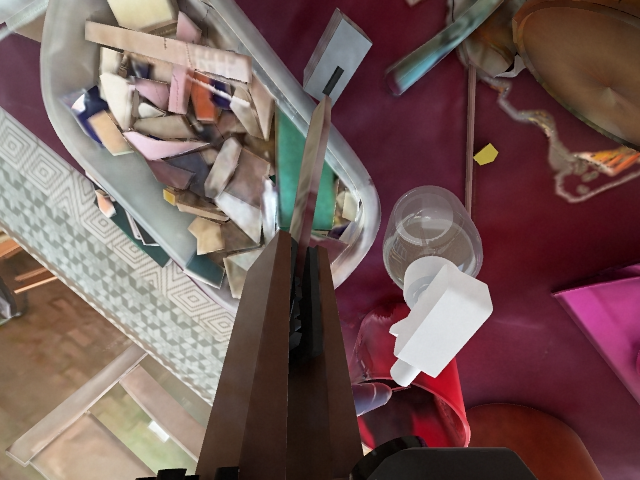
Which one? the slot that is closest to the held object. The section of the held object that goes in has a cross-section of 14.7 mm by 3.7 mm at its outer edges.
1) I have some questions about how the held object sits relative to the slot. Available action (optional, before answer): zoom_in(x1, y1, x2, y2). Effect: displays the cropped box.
zoom_in(240, 40, 400, 200)
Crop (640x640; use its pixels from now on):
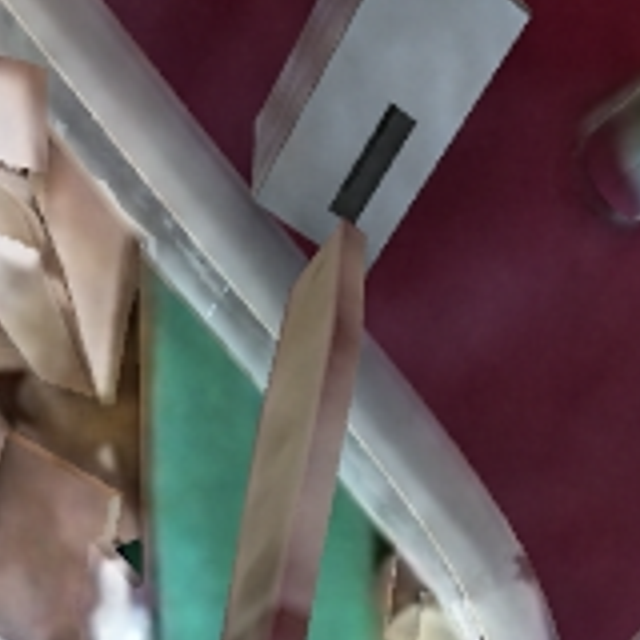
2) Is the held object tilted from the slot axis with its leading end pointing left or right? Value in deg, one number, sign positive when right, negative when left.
+10
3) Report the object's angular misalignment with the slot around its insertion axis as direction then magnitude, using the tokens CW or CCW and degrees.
CW 3
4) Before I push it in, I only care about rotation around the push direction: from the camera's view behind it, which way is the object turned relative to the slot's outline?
Clockwise
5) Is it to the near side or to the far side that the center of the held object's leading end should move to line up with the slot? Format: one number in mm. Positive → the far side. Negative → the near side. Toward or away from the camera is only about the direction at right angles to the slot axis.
-6.4
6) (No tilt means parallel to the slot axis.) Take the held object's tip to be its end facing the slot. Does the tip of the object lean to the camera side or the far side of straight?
It leans to the camera side, by 10°.
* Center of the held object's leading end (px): (327, 261)
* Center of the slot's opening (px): (371, 166)
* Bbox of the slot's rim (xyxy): [327, 101, 417, 227]
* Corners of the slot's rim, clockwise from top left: (391, 101), (417, 122), (353, 227), (327, 209)
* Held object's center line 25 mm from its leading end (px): (306, 379)
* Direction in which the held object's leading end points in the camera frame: [0.11, -0.84, 0.53]
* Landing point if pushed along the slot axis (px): (324, 227)
